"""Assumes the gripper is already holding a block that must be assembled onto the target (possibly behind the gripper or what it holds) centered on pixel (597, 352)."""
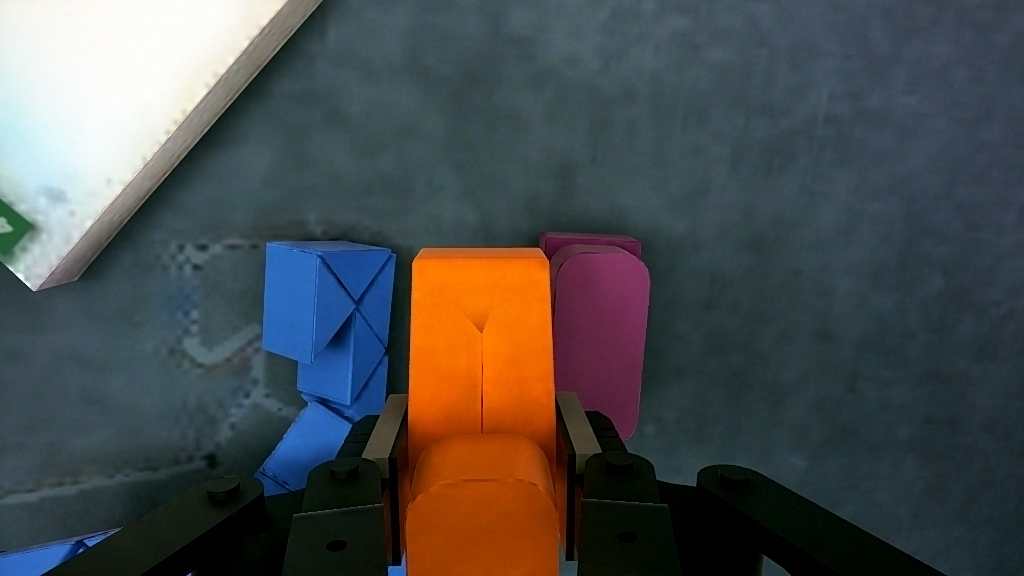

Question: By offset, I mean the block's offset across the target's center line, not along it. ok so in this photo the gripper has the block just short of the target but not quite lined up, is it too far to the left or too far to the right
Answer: too far to the left
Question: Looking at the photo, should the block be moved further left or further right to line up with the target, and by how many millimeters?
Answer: Further right, 32 mm
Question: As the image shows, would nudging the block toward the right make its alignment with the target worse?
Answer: No
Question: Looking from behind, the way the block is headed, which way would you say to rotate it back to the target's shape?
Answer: Clockwise.
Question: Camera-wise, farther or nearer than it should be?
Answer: Nearer
